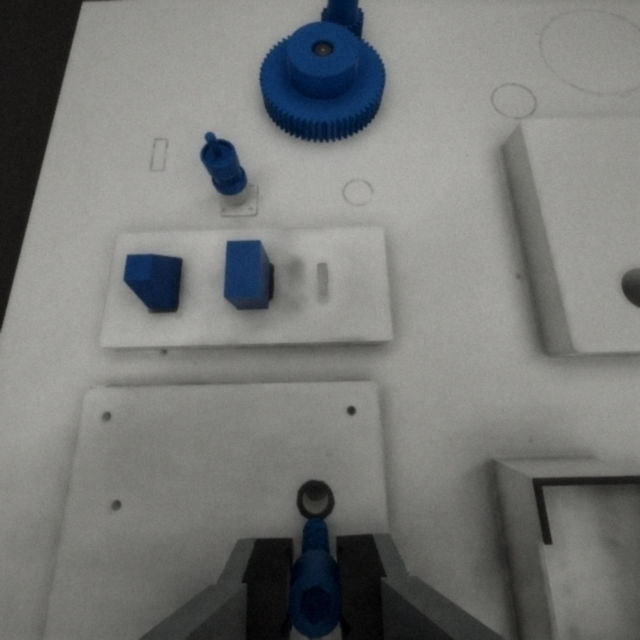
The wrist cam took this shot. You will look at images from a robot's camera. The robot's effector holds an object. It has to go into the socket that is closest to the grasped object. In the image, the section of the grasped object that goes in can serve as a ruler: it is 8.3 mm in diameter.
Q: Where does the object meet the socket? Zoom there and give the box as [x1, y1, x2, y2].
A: [230, 440, 410, 620]
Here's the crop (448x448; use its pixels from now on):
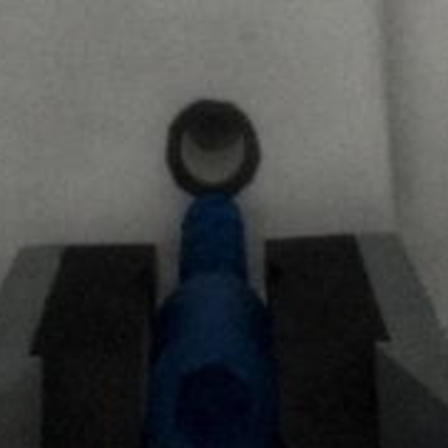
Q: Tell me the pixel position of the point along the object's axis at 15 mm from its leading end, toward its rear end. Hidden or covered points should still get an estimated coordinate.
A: [212, 305]
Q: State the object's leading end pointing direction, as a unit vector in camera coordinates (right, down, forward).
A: [-0.01, 0.21, 0.98]
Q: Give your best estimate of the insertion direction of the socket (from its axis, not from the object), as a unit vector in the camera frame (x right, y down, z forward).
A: [0.01, 0.22, 0.98]
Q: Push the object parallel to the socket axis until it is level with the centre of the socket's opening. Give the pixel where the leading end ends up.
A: [213, 221]
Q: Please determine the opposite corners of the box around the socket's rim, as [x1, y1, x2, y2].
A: [180, 114, 244, 186]
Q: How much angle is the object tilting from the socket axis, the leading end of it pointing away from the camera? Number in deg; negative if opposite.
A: -0.3
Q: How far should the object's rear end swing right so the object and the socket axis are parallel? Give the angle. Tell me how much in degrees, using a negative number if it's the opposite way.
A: -1.2
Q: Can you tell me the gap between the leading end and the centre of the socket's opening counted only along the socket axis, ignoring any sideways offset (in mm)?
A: 1
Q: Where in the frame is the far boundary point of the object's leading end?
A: [211, 262]
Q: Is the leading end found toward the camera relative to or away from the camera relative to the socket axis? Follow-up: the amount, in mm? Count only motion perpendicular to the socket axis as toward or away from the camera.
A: 8 mm away
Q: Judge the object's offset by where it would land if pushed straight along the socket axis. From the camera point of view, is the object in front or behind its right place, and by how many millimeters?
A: Behind, 8 mm
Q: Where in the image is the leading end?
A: [213, 225]
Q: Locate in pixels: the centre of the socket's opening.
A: [212, 150]
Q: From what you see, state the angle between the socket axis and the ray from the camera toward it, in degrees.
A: 22.4
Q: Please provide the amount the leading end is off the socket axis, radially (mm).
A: 8
